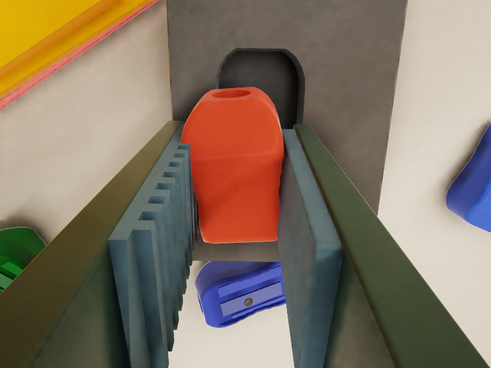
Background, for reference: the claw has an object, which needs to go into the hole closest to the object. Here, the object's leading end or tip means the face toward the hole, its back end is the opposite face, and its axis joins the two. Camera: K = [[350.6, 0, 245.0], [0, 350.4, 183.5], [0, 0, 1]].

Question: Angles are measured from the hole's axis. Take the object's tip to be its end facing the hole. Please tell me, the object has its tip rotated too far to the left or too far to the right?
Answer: Too far to the right.

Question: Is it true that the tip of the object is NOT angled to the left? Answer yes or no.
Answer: yes

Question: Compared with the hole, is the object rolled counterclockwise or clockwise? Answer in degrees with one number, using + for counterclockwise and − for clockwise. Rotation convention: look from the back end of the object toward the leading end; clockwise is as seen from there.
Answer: 5

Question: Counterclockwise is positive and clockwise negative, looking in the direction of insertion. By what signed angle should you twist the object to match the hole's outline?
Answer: -5°

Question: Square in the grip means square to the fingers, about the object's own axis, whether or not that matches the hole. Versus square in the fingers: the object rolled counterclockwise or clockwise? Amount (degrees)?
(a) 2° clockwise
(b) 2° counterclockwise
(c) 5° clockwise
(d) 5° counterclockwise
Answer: d

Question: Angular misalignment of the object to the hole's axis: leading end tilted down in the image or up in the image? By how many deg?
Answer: Up, 7°

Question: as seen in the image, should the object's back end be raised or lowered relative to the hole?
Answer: it should be raised.

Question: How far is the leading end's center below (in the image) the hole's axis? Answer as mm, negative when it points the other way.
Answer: 7.2

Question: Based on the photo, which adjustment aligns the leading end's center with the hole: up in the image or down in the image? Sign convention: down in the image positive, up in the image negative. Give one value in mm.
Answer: -7.2

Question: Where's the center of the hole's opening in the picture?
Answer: [259, 126]

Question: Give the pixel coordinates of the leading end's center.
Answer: [239, 160]

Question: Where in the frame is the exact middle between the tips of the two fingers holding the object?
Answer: [237, 172]

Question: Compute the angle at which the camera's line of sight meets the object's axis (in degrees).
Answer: 21°

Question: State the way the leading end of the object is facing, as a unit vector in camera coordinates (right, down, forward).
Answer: [0.03, -0.42, 0.91]

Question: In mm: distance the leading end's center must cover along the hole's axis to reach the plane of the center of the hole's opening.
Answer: Hard to tell when looking along the axis: probably 2 to 13 mm. A look from the side would help.

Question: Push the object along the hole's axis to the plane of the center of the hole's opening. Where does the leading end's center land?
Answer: [239, 154]
